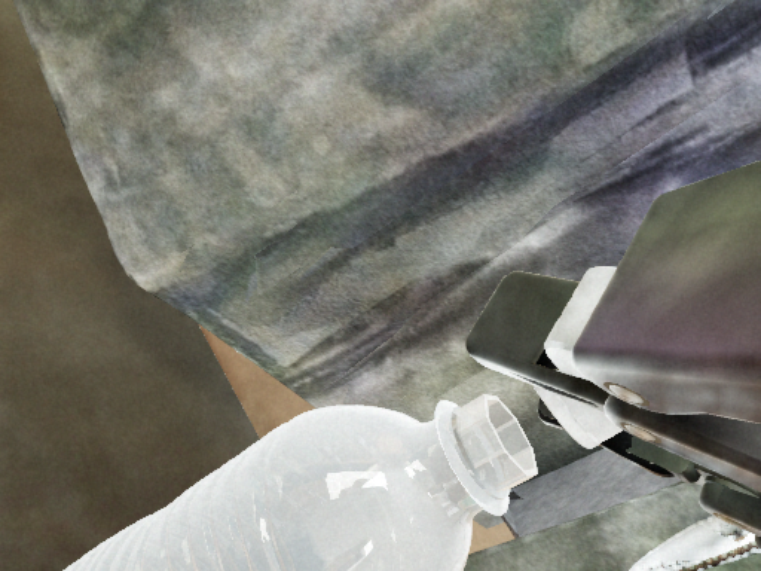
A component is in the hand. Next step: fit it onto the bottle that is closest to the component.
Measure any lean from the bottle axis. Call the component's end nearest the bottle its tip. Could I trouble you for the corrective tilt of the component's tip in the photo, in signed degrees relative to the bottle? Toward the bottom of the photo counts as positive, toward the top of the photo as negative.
-3°

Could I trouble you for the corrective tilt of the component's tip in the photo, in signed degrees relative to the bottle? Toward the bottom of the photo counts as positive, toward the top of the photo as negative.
-3°

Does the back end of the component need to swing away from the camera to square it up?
No

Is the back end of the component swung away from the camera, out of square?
Yes

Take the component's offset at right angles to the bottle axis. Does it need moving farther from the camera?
Yes.

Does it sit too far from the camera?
No.

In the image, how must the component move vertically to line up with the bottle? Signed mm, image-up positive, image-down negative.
-4 mm

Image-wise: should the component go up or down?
Down
